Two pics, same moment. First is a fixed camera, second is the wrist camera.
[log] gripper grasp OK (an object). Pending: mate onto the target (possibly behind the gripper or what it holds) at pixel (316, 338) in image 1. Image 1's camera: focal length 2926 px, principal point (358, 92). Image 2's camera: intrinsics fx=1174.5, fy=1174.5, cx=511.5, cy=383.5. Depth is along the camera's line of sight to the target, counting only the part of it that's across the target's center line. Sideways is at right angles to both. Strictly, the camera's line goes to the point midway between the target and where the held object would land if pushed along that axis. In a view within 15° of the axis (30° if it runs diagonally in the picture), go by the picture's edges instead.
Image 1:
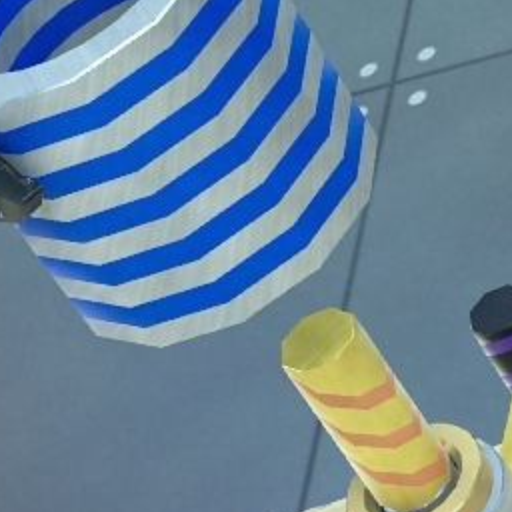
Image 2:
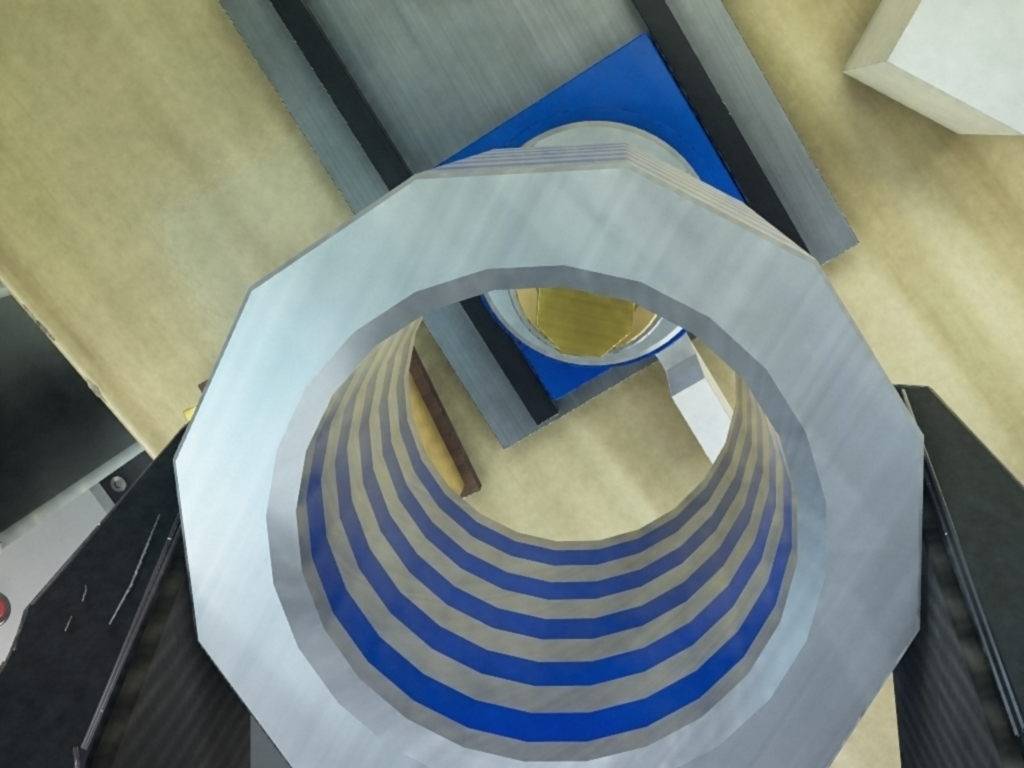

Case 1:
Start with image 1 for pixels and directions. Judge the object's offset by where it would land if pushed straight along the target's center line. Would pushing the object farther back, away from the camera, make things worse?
Yes

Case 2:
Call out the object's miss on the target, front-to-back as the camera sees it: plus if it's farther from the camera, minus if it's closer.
+4 mm

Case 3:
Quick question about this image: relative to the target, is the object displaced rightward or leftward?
It's displaced leftward.
